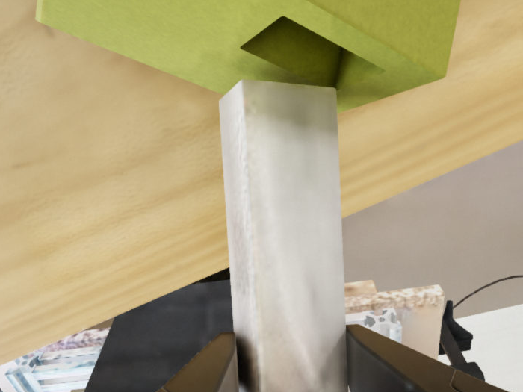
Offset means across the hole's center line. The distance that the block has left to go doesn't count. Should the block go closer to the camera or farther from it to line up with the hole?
Closer
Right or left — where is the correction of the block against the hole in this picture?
Right
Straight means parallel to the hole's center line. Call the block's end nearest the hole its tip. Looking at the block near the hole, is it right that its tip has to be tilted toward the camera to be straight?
No
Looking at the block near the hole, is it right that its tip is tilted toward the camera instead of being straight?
Yes
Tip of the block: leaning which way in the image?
Left
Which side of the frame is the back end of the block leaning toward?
Right
